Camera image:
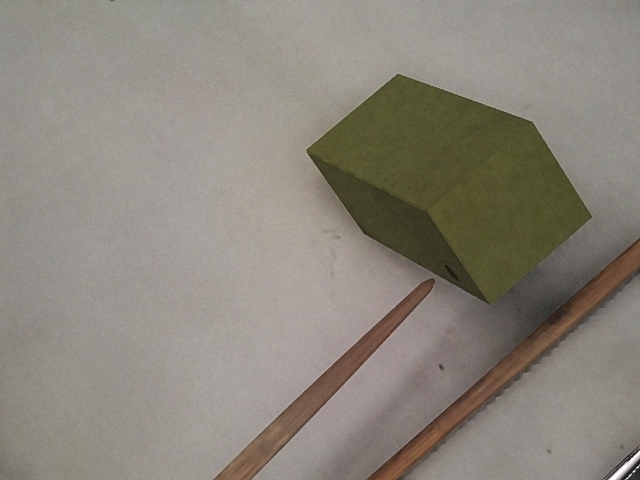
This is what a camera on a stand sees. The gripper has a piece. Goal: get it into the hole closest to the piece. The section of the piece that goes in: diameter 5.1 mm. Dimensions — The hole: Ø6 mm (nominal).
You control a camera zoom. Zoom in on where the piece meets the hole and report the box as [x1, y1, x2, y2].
[340, 230, 470, 360]
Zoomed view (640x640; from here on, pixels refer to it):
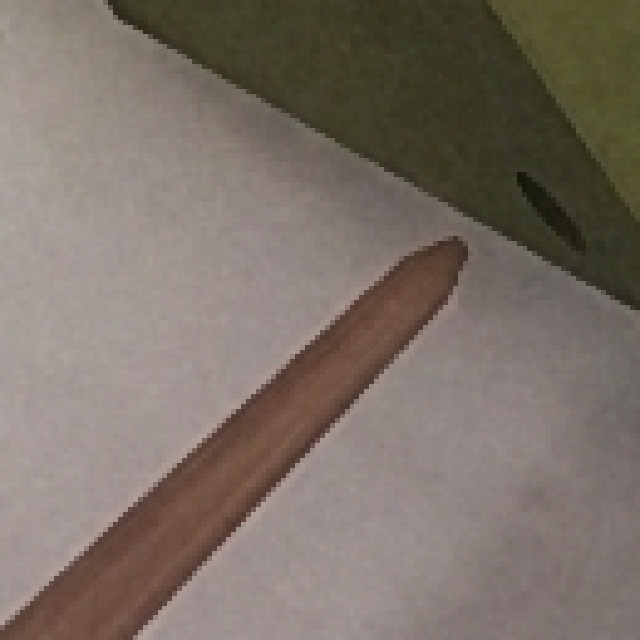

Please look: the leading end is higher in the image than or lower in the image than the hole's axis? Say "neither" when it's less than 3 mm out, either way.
neither

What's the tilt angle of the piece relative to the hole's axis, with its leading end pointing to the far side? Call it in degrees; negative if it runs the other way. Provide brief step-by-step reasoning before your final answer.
If it were straight, the piece would be seen about 79° from end-on
It's seen about 67° from end-on
Its back end leans 79 - 67 = 12° to the near side, so its leading end points to the far side
Answer: 12

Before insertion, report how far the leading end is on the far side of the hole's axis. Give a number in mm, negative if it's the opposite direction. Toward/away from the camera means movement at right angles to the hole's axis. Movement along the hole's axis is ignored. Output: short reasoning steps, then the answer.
Leading end at (460, 244), hole at (552, 213)
Gap along the axis ≈ 5.0 mm
Pushed straight in, it lands at (525, 189)
Its miss has a component of 4.3 px to the far side
Scale that way ≈ 3.58 px/mm
Offset = 4.3 / 3.58 = 1.2 mm
Answer: 1.2

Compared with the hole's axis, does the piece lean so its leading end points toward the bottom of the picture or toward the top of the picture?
Up
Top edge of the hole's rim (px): (516, 172)
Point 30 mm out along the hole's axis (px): (158, 552)
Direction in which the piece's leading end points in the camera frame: [0.68, -0.64, 0.36]
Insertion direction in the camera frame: [0.75, -0.64, 0.16]
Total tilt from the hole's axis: 12 deg
